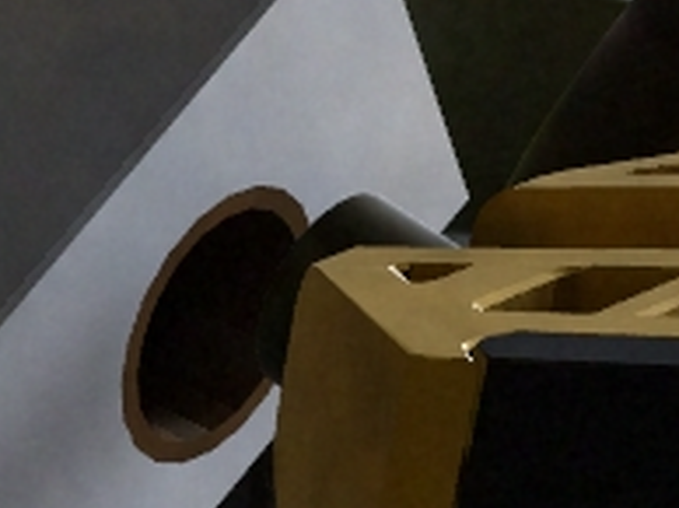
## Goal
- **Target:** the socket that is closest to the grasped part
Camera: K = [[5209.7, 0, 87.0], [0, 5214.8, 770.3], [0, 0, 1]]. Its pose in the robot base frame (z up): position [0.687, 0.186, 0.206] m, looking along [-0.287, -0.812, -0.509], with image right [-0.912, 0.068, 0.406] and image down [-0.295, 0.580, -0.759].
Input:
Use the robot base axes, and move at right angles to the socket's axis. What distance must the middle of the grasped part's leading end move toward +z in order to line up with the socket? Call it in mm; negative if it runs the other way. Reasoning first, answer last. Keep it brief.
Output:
Move toward the bottom of the picture ≈ 5.2 mm, along [0.11, 0.41, -0.90]
Move away from the viewer ≈ -0.5 mm, along [-0.74, -0.57, -0.35]
z: 5.2 × -0.9 + -0.5 × -0.35 = -4.5 mm
Answer: -4.5

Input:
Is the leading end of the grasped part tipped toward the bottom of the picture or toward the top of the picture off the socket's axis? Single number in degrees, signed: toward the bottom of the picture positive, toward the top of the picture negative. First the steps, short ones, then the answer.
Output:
Leading end at (322, 287)
10 mm back along its center line: (441, 358)
If it were straight, that would be at (443, 345)
The difference has a component of 11.9 px toward the bottom of the picture
At about 15.78 px/mm, that's 11.9 / 15.78 = 0.8 mm
Its back end leans asin(0.8 / 10) = 5° that way, so its leading end points toward the top of the picture
Answer: -5

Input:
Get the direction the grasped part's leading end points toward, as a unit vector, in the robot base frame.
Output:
[0.69, -0.70, -0.16]

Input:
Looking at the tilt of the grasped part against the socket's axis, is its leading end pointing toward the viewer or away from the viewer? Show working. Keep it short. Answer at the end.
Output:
Leading end at (322, 287)
10 mm back along its center line: (441, 358)
If it were straight, that would be at (443, 345)
The difference has a component of 4.2 px away from the viewer
At about 7.67 px/mm, that's 4.2 / 7.67 = 0.5 mm
Its back end leans asin(0.5 / 10) = 3° that way, so its leading end points toward the viewer
Answer: toward

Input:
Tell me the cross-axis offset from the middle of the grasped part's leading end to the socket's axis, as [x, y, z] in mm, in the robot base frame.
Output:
[0.9, 2.4, -4.5]
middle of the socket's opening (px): (219, 325)
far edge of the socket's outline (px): (277, 353)
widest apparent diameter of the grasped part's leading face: 214 px
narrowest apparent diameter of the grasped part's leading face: 98 px
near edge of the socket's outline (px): (158, 297)
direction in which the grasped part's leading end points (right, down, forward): [-0.74, -0.49, 0.45]
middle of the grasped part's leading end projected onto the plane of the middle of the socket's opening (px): (257, 255)
